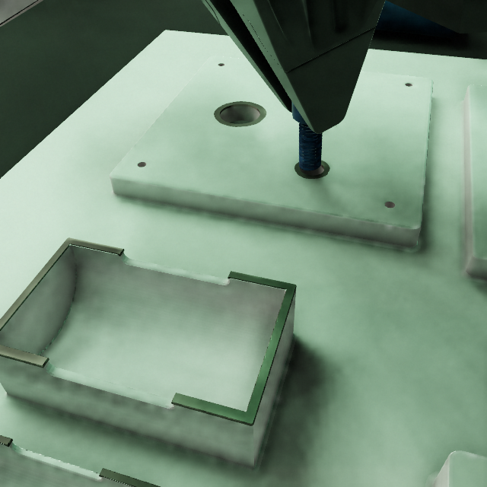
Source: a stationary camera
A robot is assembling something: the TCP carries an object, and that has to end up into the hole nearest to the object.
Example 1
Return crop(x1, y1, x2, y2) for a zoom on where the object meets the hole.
crop(270, 100, 370, 200)
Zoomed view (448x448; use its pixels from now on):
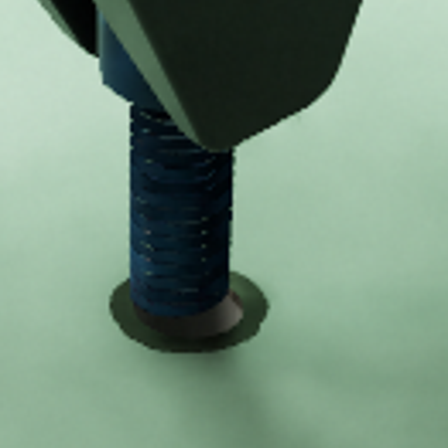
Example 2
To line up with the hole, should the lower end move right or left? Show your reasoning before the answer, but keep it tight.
Lower end at [179, 288], hole at [188, 306]
Gap along the axis ≈ 2.8 mm
Pushed straight in, it lands at [176, 318]
Its miss has a component of 10.4 px left
Scale that way ≈ 12.54 px/mm
Offset = 10.4 / 12.54 = 0.8 mm
=> Right
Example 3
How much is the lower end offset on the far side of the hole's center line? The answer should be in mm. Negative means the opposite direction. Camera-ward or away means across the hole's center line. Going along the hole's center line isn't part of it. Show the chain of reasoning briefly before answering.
Lower end at [179, 288], hole at [188, 306]
Gap along the axis ≈ 2.8 mm
Pushed straight in, it lands at [176, 318]
Its miss has a component of 12.6 px toward the camera
Scale that way ≈ 7.08 px/mm
Offset = 12.6 / 7.08 = 1.8 mm
=> -1.8
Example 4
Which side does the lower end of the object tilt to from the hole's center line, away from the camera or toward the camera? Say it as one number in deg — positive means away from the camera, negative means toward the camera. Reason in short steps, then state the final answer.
If it were straight, the object would be seen about 56° from end-on
It's seen about 53° from end-on
Its rear end leans 56 - 53 = 3° toward the camera, so its lower end points away from the camera
=> 3
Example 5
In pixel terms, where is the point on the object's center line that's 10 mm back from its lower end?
[181, 183]
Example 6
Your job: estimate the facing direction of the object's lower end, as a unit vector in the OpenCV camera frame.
[0.07, 0.70, 0.71]
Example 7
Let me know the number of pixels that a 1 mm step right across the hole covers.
12.5
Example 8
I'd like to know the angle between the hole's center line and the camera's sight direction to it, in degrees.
56 deg
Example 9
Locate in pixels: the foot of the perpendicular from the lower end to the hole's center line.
[190, 277]
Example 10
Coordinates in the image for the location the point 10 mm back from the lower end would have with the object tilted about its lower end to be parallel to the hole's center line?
[187, 179]
